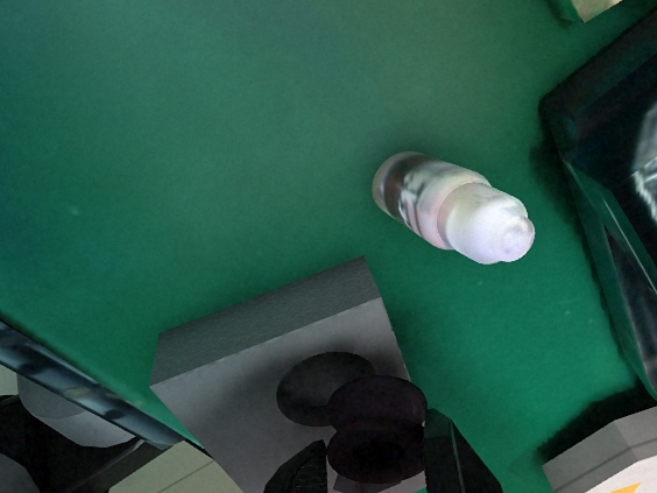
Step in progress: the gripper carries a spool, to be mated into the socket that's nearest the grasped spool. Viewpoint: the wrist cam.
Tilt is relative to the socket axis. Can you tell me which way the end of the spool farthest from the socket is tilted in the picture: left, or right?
Left
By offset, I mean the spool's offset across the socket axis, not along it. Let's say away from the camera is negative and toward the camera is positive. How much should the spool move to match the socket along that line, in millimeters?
-1.5 mm
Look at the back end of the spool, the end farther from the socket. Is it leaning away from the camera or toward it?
Away
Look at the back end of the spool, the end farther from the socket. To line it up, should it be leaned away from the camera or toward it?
Toward it
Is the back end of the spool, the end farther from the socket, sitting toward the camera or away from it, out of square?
Away from it
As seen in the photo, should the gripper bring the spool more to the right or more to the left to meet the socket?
It should bring it more to the left.
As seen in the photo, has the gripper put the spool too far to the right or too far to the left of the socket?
It has put it too far to the right.
